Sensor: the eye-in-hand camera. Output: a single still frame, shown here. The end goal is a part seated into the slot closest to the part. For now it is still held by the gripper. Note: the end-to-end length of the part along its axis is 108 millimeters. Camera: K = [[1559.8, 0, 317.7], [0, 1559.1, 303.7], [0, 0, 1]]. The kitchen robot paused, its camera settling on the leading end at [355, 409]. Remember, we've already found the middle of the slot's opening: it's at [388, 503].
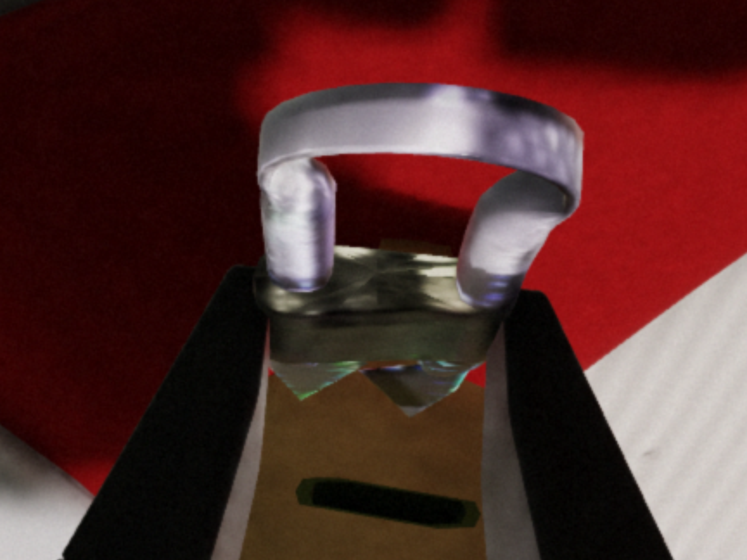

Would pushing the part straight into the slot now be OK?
Not yet. Tilt the part's tail end 34° away from the camera, pivoting on its leading end. Shift the part 7 mm right and 3 mm away from the camera. Then guide it straight in.
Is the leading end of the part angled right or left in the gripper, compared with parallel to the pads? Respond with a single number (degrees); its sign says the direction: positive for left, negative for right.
0
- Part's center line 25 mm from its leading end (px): [364, 372]
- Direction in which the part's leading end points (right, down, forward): [-0.02, 0.23, 0.97]
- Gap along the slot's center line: 20 mm
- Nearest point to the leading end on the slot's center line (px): [410, 405]
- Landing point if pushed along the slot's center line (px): [336, 507]
